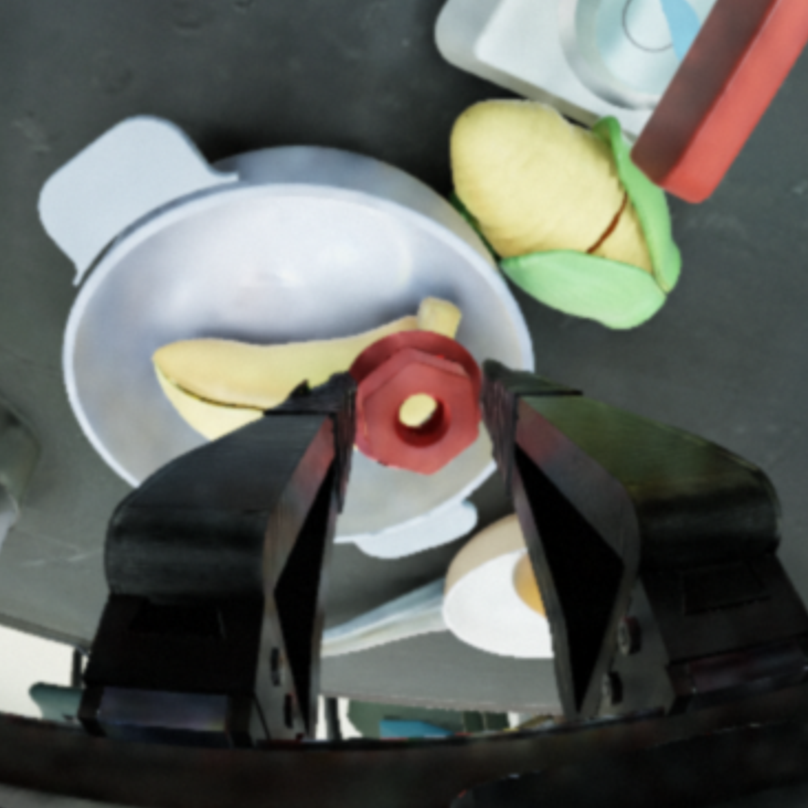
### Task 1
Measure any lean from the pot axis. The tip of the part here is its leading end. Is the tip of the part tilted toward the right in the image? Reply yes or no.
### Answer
no

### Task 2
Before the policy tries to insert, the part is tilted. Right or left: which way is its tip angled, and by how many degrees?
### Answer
Left, 4.5 degrees

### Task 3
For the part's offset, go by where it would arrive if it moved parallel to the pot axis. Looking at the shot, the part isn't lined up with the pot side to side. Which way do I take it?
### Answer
Left

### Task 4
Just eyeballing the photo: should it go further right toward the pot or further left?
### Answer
It should go further left.

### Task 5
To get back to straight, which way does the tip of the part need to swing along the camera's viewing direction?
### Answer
Toward the camera

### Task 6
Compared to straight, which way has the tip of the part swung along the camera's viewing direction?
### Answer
Away from the camera

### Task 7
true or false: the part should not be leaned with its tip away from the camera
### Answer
true

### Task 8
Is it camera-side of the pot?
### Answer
Yes.

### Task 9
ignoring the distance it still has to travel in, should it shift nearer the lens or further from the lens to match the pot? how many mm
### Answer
further from the lens, 8 mm
